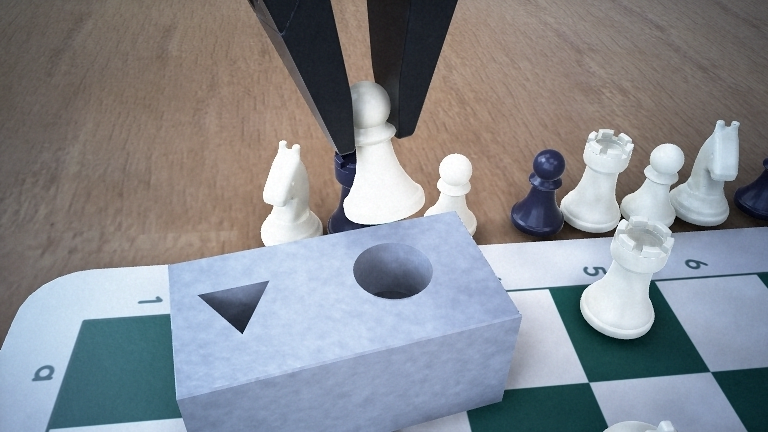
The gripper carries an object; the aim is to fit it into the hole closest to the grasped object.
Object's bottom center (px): [385, 208]
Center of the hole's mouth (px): [393, 269]
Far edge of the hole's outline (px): [393, 242]
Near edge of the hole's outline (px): [392, 299]
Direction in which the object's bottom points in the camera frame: [0.17, 0.90, 0.40]
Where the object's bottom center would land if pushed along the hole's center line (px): [384, 262]
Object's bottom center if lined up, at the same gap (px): [395, 216]
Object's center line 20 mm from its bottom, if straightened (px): [387, 141]
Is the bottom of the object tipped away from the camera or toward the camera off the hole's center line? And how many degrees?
16 deg toward
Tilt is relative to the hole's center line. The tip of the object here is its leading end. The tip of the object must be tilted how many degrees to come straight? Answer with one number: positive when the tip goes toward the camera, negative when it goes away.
-16°
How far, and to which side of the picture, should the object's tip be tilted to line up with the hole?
12° to the left
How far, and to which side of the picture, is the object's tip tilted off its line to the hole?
12° to the right
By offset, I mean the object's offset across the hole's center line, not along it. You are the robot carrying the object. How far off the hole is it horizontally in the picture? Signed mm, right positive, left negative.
-2.5 mm
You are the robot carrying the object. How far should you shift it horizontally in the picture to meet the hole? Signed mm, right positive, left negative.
+2.5 mm
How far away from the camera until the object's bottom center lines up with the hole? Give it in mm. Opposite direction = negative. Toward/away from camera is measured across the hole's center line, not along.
-2.7
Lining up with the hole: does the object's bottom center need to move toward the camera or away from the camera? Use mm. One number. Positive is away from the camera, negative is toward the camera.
-2.7
